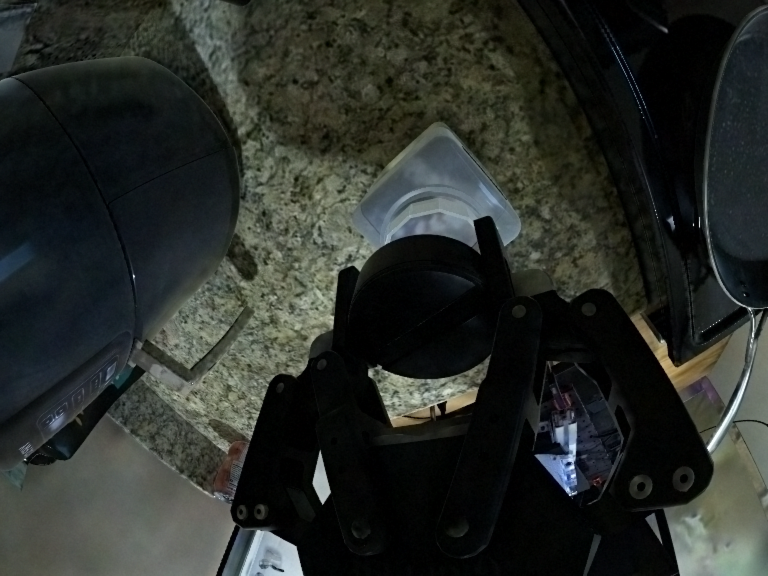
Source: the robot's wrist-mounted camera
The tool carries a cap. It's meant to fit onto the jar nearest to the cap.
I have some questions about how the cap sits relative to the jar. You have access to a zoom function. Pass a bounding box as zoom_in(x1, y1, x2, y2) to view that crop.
zoom_in(320, 150, 590, 420)
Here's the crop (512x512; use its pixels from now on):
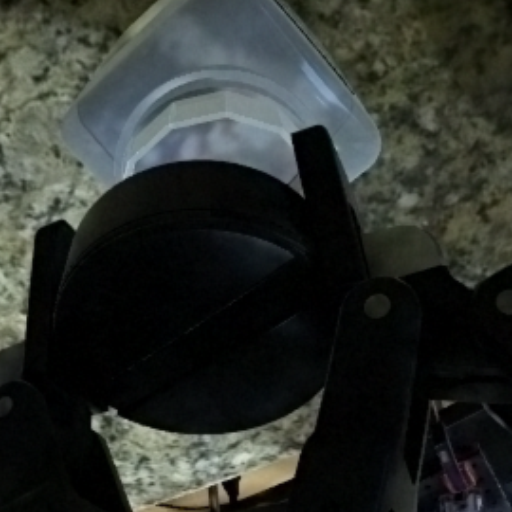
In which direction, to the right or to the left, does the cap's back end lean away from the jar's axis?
right
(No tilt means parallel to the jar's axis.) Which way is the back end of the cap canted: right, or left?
It's canted right.
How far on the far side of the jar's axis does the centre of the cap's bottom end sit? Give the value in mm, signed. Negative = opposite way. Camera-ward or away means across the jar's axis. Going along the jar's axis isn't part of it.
4.7
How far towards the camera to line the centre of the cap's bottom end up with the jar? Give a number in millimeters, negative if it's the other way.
4.7
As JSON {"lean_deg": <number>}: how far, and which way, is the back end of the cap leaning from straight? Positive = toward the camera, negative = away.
{"lean_deg": -6.8}
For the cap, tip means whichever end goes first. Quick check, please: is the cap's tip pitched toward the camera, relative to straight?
Yes
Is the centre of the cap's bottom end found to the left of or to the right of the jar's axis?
left
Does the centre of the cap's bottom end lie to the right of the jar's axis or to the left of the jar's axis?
left
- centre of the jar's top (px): (222, 214)
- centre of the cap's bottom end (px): (201, 274)
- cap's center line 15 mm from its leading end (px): (201, 326)
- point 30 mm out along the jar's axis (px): (221, 290)
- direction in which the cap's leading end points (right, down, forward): [0.10, -0.61, 0.78]
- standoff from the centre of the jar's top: 17.5 mm
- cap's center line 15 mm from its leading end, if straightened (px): (199, 319)
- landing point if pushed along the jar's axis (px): (204, 233)
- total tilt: 6.9°
